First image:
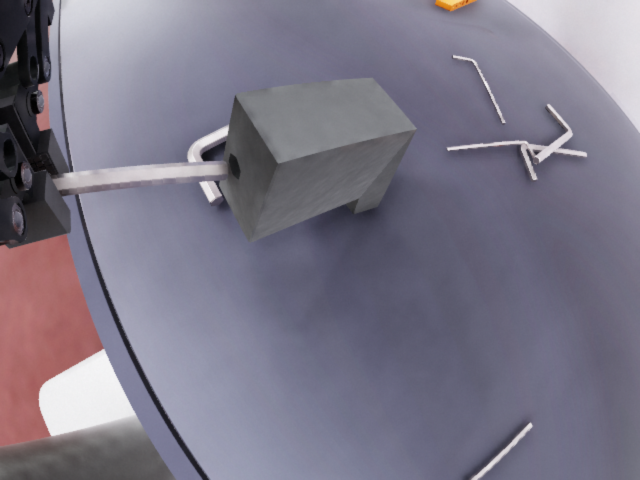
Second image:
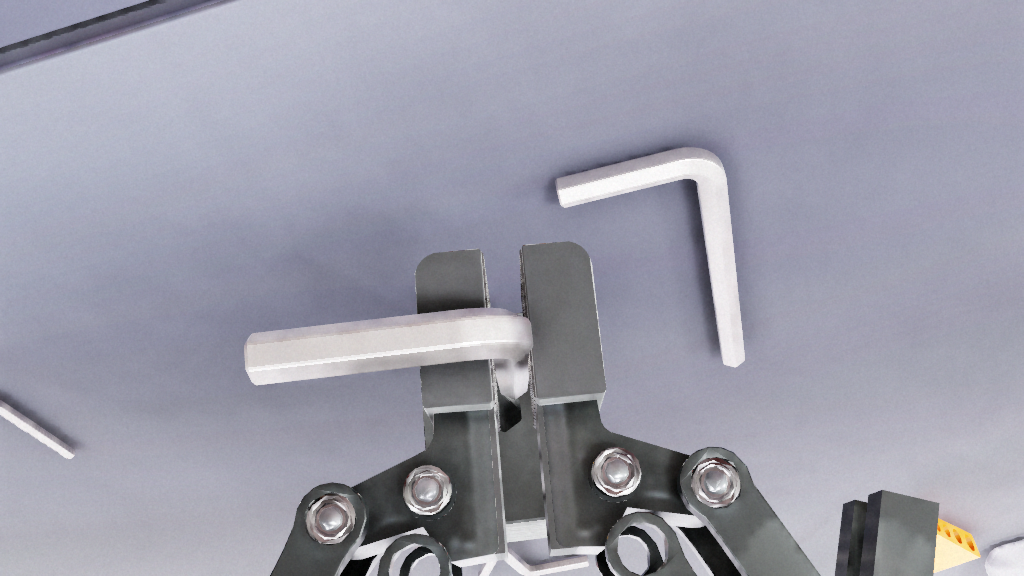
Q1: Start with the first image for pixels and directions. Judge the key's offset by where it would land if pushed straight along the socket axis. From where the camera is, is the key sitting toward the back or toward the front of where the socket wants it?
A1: back
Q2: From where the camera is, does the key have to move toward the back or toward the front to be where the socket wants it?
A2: front
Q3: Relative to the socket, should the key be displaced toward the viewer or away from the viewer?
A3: Toward the viewer
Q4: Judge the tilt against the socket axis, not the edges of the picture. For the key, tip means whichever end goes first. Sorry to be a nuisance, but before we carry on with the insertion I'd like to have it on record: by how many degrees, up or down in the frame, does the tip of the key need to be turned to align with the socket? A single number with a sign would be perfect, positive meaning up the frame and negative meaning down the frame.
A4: +14°
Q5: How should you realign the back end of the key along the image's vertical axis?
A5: Tilt it down
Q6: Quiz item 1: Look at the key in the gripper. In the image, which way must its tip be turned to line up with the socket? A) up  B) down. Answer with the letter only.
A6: A
